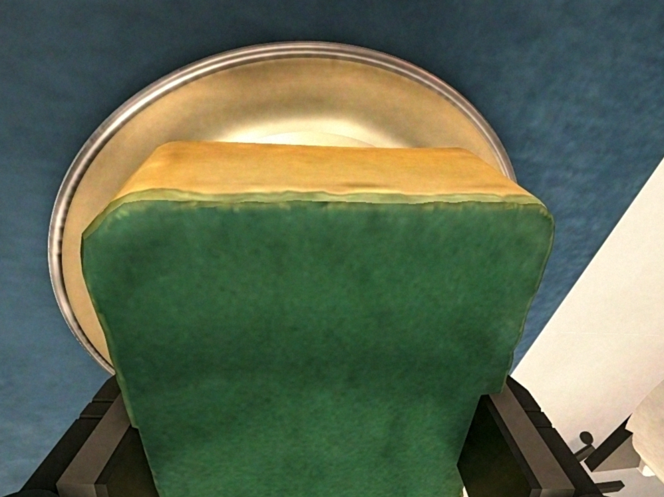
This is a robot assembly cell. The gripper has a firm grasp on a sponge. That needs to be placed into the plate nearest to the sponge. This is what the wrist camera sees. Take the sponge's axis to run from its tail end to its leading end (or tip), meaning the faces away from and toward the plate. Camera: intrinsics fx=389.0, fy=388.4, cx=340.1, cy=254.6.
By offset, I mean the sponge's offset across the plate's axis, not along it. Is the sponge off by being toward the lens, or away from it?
Toward the lens, 1.1 mm.
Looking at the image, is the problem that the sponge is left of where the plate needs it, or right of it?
It's left of it.
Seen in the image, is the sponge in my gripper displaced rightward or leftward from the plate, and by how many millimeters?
Leftward, 2.2 mm
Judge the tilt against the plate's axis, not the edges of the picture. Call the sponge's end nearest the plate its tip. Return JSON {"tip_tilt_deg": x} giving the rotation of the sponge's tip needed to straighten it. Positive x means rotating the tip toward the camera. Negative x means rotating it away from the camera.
{"tip_tilt_deg": 5}
